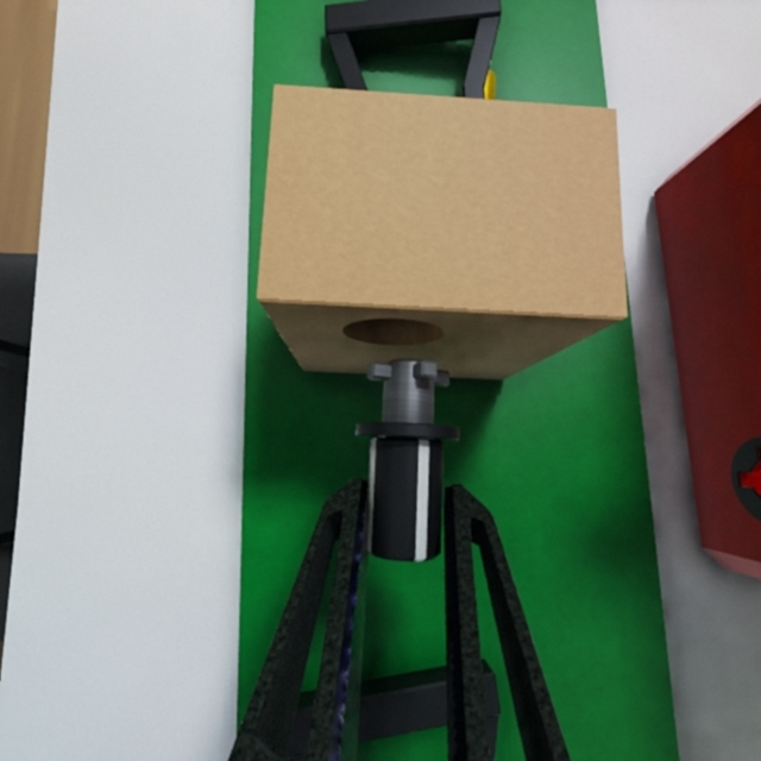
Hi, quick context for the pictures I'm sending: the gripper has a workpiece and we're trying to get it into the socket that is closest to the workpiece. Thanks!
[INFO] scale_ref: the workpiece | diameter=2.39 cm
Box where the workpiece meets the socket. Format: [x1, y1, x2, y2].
[220, 190, 620, 590]
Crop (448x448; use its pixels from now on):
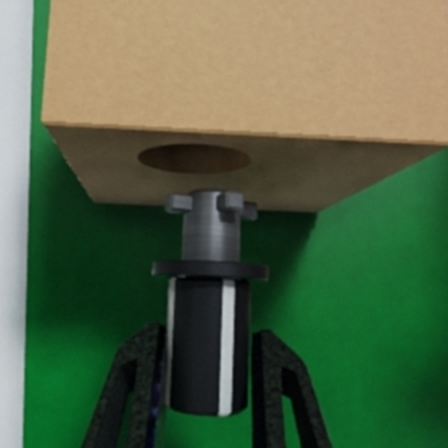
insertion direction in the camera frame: [0.04, -0.99, 0.16]

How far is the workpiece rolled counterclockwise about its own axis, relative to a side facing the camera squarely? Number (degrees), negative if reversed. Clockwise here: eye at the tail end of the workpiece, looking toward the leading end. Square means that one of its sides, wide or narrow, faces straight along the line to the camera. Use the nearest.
19

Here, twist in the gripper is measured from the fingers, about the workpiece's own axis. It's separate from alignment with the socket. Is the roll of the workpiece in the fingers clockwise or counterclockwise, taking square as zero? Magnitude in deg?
counterclockwise, 16°
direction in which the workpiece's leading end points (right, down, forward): [0.04, -0.99, 0.15]
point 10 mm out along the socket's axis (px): (192, 205)
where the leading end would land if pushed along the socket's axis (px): (213, 161)

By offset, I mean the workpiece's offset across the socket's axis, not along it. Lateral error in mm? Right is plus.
4 mm

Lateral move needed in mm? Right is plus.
-4 mm
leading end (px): (212, 193)
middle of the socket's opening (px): (194, 160)
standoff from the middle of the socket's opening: 0.7 cm
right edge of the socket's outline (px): (251, 161)
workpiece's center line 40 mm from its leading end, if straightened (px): (207, 387)
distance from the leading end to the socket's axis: 0.4 cm
